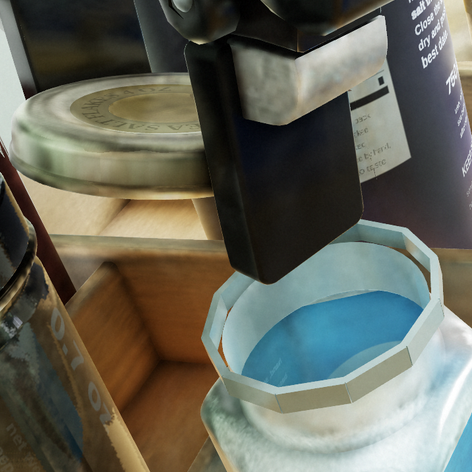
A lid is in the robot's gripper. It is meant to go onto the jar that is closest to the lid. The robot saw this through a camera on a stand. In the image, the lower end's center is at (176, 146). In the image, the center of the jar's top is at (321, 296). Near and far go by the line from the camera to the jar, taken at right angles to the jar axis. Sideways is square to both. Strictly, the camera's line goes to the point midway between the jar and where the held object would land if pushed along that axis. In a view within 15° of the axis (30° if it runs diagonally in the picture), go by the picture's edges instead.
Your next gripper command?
Swing the lid's tail end 19.0° left and 9.3° towards the camera, pivoting on its lower end. Move the lid 14.0 mm right and 10.7 mm towards the camera. Then guide it straight on.
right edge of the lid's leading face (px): (326, 140)
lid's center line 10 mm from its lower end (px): (176, 87)
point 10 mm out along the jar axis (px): (306, 251)
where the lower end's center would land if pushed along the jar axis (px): (234, 292)
